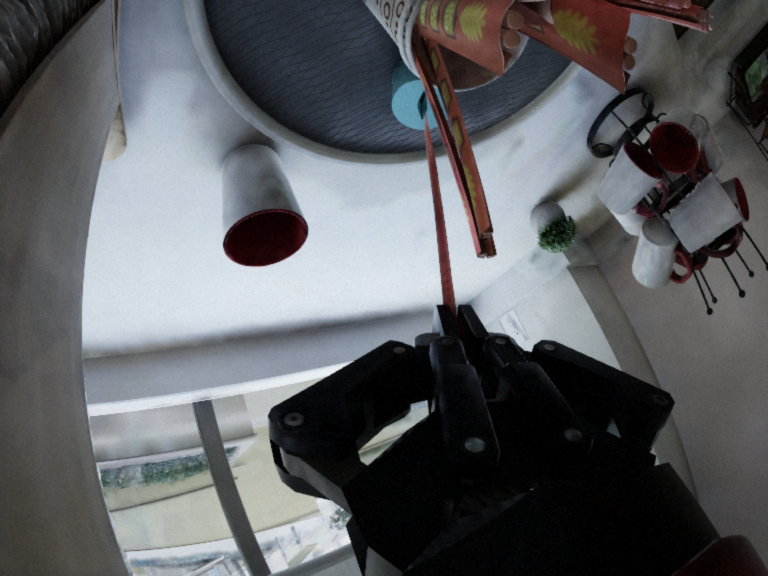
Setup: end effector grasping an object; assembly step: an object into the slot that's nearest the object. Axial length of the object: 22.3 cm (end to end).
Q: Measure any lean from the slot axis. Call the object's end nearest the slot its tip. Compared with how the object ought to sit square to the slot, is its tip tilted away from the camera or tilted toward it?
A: Away from the camera
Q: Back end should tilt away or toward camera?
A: away
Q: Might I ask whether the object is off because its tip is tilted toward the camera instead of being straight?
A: No
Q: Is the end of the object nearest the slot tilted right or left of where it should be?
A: left
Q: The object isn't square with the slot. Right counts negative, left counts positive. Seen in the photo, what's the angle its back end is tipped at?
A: -3°
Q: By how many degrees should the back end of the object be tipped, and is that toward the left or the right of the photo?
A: 3°, toward the left.
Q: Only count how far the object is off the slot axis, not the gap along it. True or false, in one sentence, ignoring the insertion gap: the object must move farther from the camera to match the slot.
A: False, it must not move farther from the camera.
